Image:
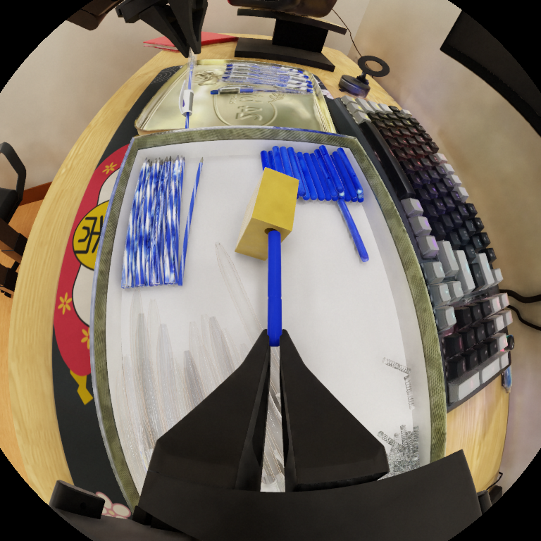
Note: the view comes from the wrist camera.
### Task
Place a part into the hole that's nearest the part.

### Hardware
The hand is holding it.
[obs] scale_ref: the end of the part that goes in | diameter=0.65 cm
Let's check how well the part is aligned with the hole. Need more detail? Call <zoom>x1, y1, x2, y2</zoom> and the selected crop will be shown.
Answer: <zoom>230, 200, 330, 300</zoom>
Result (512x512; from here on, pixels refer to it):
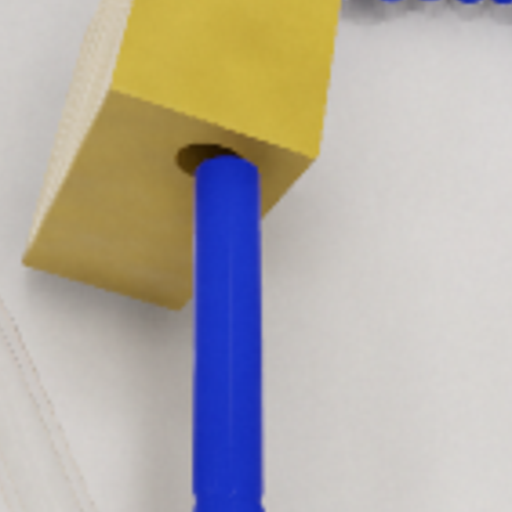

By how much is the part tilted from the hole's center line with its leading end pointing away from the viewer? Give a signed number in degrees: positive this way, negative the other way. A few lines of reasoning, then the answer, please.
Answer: If it were straight, the part would be seen about 58° from end-on
It's seen about 61° from end-on
Its back end leans 61 - 58 = 3° away from the viewer, so its leading end points toward the viewer
Answer: -3

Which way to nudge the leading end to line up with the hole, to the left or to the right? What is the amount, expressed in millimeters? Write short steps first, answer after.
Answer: Leading end at (226, 171), hole at (211, 163)
Gap along the axis ≈ 0.6 mm
Pushed straight in, it lands at (227, 166)
Its miss has a component of 16.7 px to the right
Scale that way ≈ 9.96 px/mm
Offset = 16.7 / 9.96 = 1.7 mm
Answer: left, 1.7 mm

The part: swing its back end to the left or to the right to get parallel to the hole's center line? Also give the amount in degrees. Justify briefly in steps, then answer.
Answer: Leading end at (226, 171)
30 mm back along its center line: (228, 461)
If it were straight, that would be at (174, 452)
The difference has a component of 55.1 px to the right
At about 11.1 px/mm, that's 55.1 / 11.1 = 5.0 mm
Its back end leans asin(5.0 / 30) = 10° that way, so its leading end points to the left
Answer: left, 10°

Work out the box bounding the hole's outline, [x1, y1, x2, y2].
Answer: [175, 143, 247, 183]

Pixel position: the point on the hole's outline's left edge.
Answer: (175, 156)

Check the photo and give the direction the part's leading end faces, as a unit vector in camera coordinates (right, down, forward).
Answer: [0.00, -0.94, 0.34]
